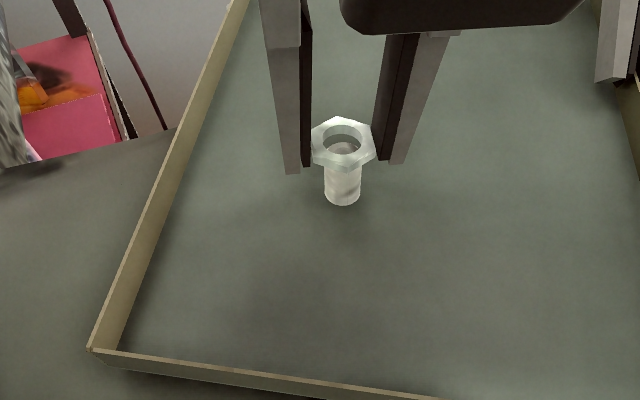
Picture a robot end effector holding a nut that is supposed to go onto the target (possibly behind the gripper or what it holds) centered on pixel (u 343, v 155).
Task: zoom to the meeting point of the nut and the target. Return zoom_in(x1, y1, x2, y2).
zoom_in(270, 110, 390, 230)
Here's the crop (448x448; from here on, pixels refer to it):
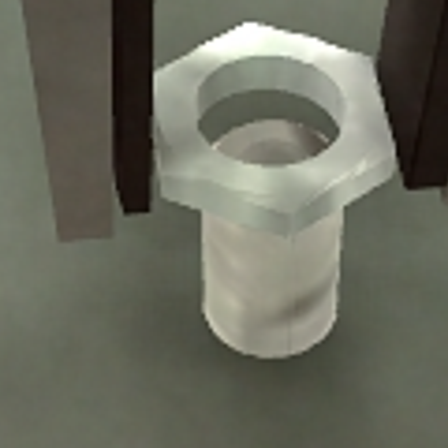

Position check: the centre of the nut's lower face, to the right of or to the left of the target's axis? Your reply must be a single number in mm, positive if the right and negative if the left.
-0.5

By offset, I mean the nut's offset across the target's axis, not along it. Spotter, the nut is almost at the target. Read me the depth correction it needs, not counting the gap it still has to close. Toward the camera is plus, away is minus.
+0.9 mm

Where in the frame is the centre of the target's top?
(274, 168)

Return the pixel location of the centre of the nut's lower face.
(267, 142)

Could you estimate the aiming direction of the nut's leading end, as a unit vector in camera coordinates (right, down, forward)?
[-0.01, 0.60, 0.80]

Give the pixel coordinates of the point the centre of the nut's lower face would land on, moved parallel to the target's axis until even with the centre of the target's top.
(267, 159)

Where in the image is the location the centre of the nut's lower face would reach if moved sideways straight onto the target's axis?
(274, 151)
